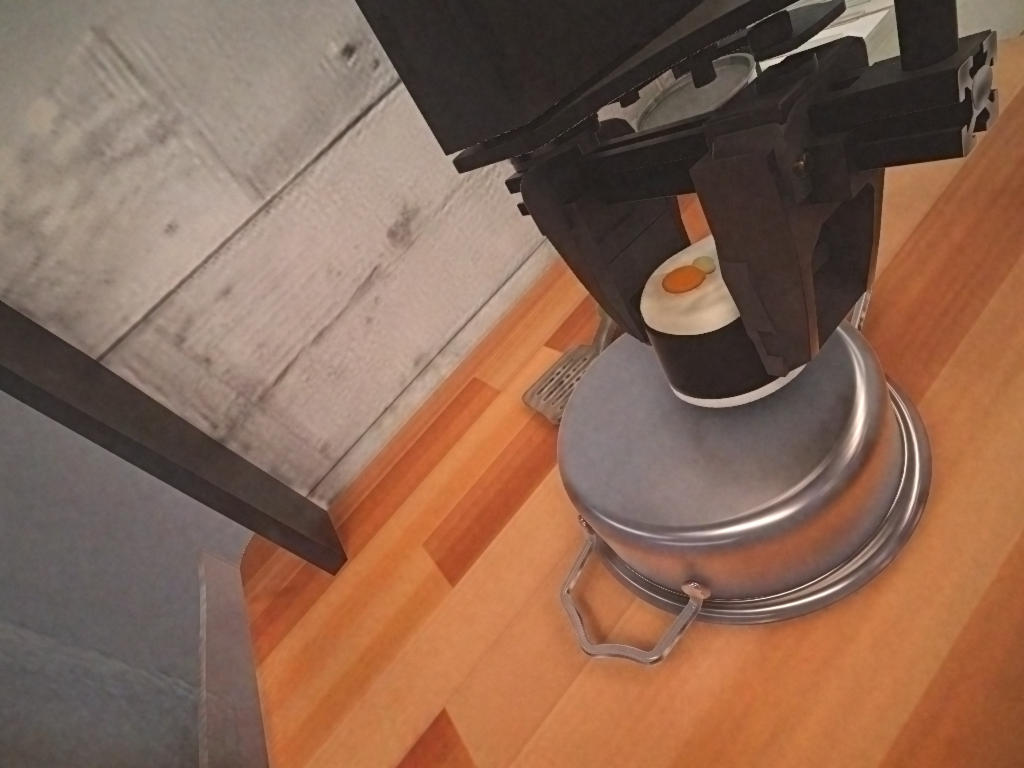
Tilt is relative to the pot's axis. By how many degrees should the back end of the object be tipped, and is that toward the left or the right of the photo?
5°, toward the left.

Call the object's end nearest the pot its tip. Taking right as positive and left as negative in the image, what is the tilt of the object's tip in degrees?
-5°

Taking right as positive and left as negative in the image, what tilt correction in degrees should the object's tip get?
5°

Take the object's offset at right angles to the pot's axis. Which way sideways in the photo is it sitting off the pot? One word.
right

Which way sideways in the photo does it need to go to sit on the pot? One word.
left

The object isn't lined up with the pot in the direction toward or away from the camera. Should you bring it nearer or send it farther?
Farther

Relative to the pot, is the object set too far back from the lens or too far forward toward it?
Too far forward toward the lens, 2.8 mm.

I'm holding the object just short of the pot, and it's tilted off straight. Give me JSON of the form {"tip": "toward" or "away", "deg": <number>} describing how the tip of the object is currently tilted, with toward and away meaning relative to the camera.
{"tip": "toward", "deg": 9}

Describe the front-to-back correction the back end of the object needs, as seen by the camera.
Leaning toward the camera
